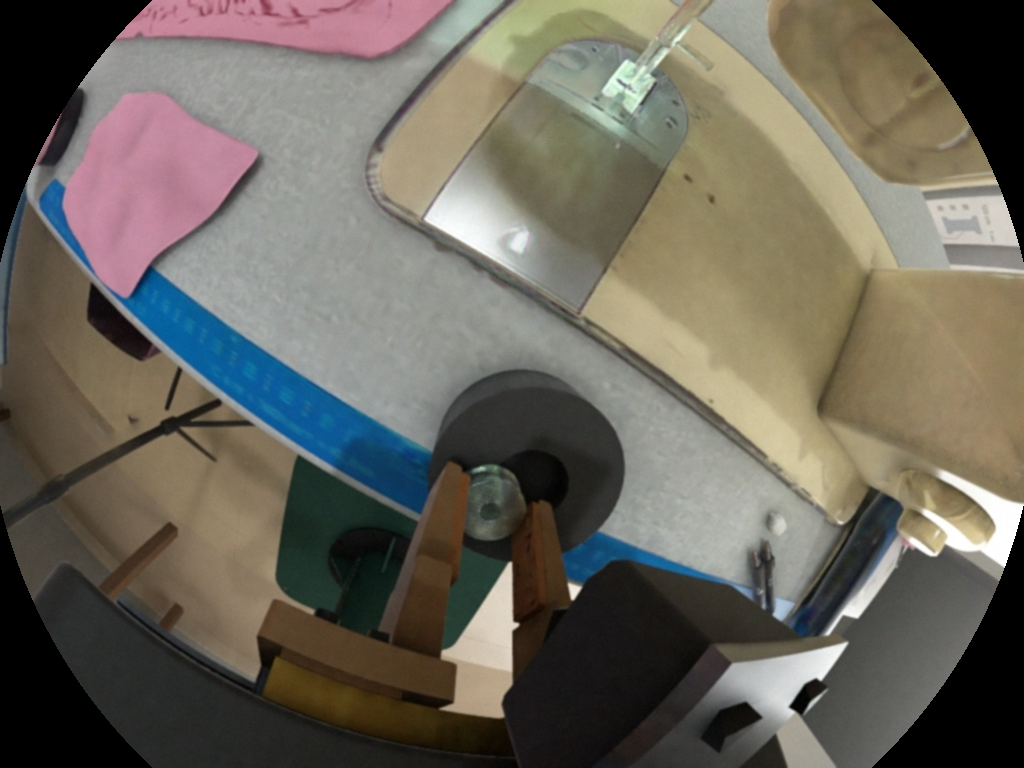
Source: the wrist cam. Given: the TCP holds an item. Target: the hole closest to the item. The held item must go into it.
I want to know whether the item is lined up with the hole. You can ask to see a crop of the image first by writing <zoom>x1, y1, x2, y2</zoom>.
<zoom>340, 340, 640, 640</zoom>
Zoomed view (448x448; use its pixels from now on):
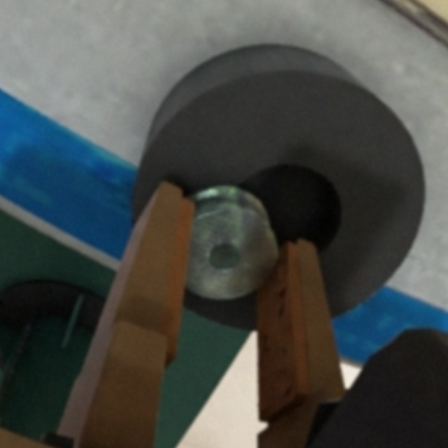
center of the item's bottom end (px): (219, 229)
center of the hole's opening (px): (283, 218)
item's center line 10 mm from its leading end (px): (224, 254)
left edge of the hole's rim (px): (224, 229)
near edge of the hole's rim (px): (275, 165)
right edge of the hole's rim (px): (342, 207)
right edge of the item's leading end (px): (268, 219)
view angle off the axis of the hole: 30 degrees
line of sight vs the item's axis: 30 degrees
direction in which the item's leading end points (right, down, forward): [-0.14, -0.21, 0.97]
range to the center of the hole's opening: 11.6 cm
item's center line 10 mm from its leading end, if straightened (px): (221, 255)
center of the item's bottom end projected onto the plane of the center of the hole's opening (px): (219, 226)

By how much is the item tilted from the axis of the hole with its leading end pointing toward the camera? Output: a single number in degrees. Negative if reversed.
0

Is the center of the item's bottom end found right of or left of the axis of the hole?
left

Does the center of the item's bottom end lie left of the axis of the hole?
yes

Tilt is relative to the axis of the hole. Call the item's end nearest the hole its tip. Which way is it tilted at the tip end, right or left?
left

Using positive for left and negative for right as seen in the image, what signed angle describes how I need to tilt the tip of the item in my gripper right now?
-3°
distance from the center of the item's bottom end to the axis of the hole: 14 mm
